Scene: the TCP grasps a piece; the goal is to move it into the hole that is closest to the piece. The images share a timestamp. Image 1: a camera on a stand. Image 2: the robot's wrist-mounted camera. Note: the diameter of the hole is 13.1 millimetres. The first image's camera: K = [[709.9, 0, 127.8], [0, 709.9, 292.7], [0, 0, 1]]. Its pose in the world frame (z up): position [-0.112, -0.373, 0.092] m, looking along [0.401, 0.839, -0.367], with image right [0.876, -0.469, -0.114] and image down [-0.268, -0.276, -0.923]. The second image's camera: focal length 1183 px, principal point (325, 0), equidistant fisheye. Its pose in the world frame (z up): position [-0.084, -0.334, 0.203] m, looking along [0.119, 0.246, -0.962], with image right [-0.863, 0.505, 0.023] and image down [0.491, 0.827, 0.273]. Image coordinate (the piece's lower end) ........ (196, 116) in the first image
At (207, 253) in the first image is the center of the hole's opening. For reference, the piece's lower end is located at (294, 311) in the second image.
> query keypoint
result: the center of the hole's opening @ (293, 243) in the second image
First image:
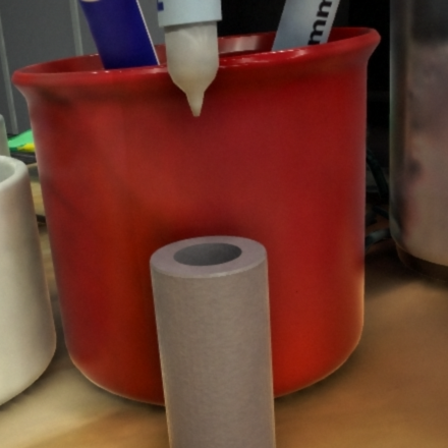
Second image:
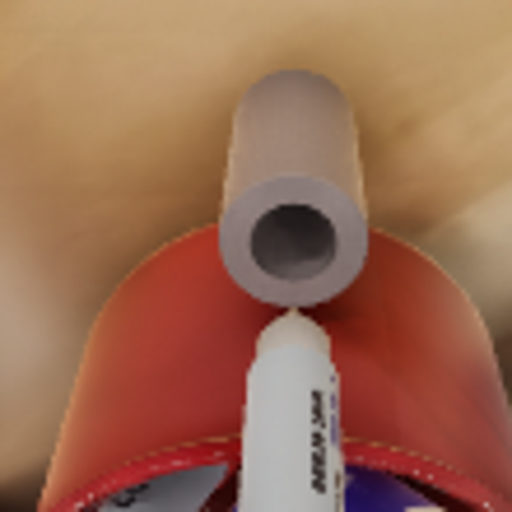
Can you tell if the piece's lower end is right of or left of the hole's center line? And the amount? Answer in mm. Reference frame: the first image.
0.0 mm
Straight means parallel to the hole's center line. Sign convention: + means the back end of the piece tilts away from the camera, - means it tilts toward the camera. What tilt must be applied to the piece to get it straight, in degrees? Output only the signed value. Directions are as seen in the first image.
-2
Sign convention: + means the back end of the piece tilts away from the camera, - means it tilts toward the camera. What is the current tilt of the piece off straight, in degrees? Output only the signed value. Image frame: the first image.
+2
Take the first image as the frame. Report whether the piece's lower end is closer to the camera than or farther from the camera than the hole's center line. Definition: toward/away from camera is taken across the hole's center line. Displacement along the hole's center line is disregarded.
Closer
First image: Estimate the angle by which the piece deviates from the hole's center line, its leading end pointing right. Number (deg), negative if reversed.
0
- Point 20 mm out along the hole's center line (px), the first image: (199, 149)
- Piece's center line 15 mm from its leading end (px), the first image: (190, 23)
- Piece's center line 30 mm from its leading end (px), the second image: (292, 464)
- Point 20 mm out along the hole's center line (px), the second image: (293, 312)
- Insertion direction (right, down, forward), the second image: [-0.02, -0.27, 0.96]
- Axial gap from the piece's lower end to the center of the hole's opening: 26.6 mm
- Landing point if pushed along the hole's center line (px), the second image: (294, 218)
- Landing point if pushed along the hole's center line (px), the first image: (208, 261)
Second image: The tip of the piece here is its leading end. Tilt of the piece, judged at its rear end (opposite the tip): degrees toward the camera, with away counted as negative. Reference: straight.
-2°
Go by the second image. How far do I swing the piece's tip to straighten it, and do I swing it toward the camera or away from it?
2°, away from the camera
